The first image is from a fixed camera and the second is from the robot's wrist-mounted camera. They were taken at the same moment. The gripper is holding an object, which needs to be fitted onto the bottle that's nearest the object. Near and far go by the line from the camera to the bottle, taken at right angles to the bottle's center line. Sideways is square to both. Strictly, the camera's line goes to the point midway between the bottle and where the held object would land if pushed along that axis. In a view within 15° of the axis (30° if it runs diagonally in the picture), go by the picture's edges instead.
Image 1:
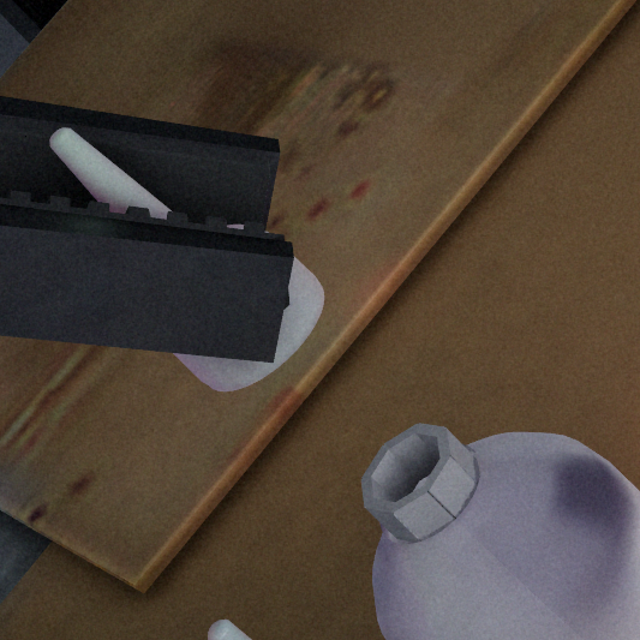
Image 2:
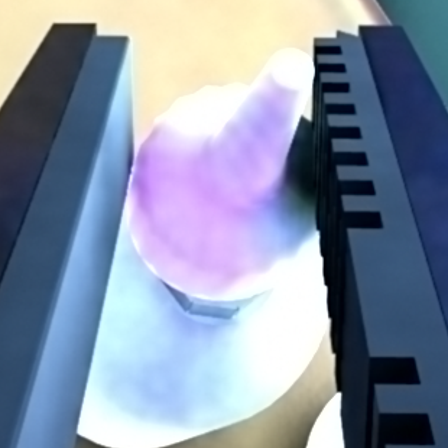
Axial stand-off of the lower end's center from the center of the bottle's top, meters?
0.0228 m

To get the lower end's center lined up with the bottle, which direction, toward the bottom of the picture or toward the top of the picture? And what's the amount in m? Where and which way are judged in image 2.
0.0016 m up

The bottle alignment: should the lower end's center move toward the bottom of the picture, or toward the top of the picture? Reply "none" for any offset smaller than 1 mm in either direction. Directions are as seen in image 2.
Up

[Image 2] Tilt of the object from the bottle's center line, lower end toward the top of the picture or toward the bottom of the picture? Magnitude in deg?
1 degree up

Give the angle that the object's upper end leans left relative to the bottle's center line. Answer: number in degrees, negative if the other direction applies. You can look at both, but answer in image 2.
-1

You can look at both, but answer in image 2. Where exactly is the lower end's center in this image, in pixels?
(218, 208)

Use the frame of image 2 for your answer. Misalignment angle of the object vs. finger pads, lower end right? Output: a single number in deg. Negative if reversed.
-8

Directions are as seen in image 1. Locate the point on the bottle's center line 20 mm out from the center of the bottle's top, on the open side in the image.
(298, 358)

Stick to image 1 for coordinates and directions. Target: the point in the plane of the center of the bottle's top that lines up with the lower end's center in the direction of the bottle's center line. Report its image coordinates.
(389, 460)

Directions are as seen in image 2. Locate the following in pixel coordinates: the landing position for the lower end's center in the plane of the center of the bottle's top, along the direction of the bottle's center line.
(196, 264)

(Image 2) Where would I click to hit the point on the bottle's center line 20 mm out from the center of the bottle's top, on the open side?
(243, 199)

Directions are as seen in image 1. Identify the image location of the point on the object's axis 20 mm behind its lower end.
(151, 222)

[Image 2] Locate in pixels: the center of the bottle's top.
(221, 250)

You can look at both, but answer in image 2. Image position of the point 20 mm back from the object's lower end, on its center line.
(250, 139)

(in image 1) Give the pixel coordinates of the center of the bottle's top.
(405, 466)

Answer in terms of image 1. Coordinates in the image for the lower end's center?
(268, 337)

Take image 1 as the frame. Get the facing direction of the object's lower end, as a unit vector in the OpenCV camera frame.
[0.56, 0.61, 0.57]

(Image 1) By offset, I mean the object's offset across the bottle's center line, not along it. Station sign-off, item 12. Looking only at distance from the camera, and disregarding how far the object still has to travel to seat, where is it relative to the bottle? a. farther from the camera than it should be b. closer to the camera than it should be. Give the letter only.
a

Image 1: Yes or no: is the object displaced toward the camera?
No
